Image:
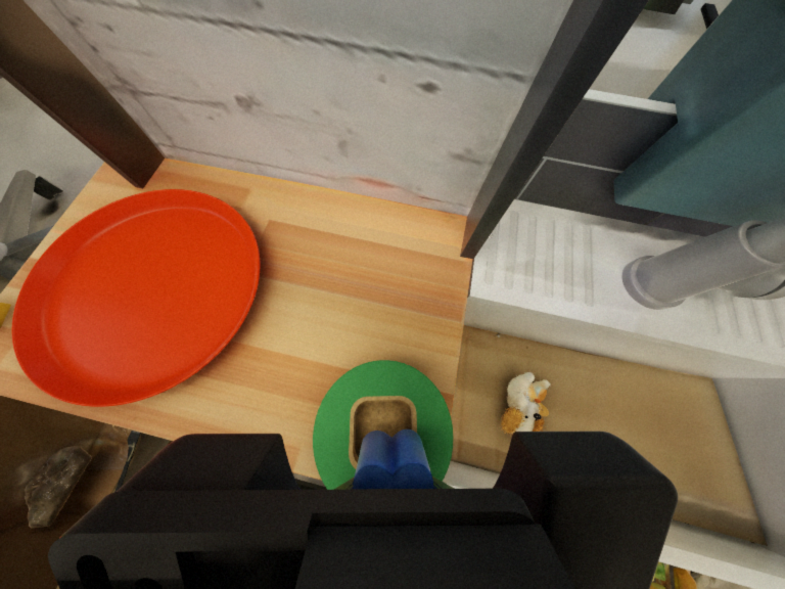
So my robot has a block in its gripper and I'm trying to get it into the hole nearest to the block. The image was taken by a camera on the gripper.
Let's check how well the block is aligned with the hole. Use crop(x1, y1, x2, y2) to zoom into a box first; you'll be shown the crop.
crop(260, 300, 500, 540)
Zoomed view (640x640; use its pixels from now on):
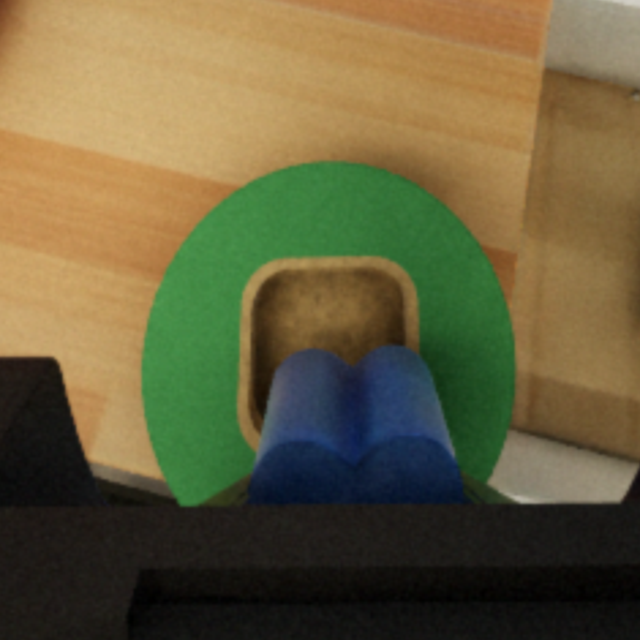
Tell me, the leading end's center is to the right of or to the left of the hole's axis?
right
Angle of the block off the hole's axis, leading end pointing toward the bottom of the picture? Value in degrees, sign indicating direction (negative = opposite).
-10
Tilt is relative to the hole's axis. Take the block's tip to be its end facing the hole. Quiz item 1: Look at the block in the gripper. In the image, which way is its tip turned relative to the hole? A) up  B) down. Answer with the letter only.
A
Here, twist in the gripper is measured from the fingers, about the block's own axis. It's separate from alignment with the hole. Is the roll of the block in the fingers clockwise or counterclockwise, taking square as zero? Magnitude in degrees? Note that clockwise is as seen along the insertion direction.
2° counterclockwise
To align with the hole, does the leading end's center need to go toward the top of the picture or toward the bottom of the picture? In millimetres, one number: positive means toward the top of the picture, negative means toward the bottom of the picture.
14.9
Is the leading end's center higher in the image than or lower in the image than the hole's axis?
lower
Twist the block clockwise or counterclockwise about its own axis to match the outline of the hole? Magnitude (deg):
1° clockwise
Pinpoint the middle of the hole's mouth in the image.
x=329, y=354
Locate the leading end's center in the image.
x=353, y=432
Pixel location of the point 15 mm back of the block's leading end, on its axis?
x=354, y=471
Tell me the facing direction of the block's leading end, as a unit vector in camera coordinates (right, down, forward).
[-0.01, 0.16, 0.99]
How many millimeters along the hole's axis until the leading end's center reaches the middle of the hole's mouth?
Hard to tell from nearly end-on: roughly 0 to 9 mm. A side view would settle it.
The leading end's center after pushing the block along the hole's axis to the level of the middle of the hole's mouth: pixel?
x=353, y=427
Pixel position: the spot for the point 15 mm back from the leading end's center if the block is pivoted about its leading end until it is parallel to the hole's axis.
x=355, y=457
